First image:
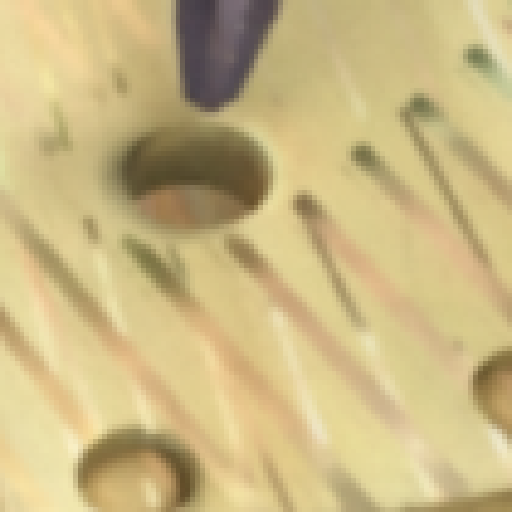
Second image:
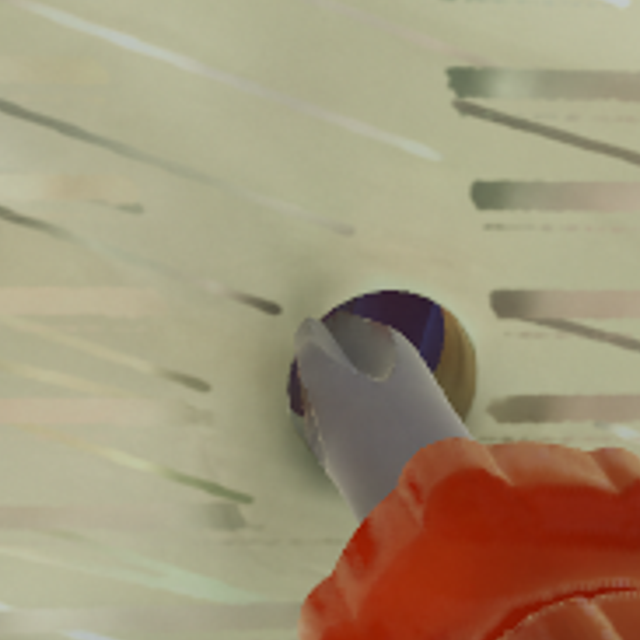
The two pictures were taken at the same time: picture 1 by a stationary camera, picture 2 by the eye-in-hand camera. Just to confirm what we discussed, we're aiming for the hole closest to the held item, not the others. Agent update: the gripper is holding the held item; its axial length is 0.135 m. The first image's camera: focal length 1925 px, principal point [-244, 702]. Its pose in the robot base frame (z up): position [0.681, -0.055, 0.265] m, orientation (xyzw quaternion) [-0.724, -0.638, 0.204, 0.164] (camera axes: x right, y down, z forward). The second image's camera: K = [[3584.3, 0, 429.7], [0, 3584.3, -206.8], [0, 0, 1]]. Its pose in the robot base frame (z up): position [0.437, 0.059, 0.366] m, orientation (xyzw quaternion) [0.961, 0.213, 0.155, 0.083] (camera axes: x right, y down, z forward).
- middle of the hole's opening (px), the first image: [198, 172]
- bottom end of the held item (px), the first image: [209, 100]
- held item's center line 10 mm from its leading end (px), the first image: [224, 16]
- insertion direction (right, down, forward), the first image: [0.09, 0.50, 0.86]
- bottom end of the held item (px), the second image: [326, 340]
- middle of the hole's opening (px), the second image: [382, 383]
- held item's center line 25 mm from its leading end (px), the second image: [398, 454]
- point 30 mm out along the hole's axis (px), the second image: [493, 551]
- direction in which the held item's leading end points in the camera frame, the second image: [-0.22, -0.16, 0.96]
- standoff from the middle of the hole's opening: 0.0028 m
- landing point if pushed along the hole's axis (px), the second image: [317, 326]
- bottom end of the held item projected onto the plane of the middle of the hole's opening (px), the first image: [205, 121]

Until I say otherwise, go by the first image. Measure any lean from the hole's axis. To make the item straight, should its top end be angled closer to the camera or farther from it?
It should be angled closer to the camera.

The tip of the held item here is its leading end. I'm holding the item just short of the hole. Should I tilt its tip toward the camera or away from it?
Away from the camera.

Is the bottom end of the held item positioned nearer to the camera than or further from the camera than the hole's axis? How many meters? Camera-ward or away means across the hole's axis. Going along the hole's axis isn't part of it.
0.0072 m further

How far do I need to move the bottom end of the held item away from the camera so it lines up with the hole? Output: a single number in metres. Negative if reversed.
-0.0072
